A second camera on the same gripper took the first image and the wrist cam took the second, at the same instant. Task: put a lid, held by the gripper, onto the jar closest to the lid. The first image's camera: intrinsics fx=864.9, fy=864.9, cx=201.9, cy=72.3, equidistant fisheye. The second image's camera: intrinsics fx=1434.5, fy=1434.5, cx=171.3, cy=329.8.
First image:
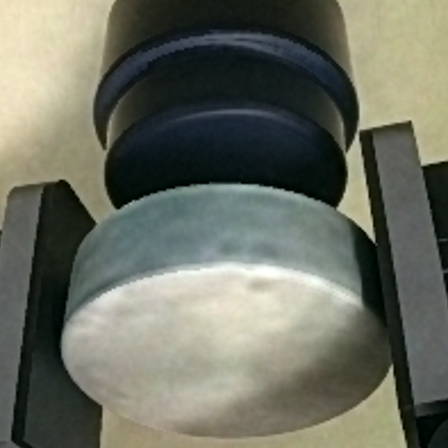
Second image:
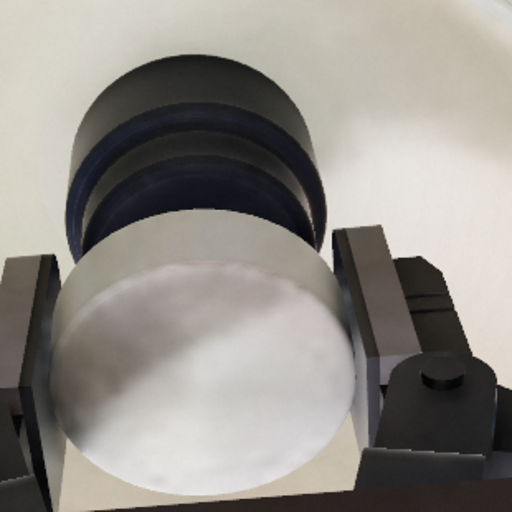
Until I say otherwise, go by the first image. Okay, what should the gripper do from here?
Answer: Swing the lid's rear end 5 degrees further from the camera, pivoting on its leading end. Then slide it straight on.
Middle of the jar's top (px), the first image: [225, 193]
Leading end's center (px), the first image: [228, 285]
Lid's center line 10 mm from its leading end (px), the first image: [227, 351]
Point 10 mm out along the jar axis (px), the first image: [224, 253]
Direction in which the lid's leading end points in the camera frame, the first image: [0.04, -0.64, 0.77]
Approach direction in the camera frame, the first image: [0.02, -0.70, 0.71]
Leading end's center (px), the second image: [199, 328]
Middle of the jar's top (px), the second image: [199, 268]
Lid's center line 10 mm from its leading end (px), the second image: [202, 376]
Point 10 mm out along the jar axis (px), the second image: [202, 305]
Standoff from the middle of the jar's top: 15.3 mm
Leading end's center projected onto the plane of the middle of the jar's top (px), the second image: [195, 269]
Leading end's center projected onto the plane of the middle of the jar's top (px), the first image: [229, 192]
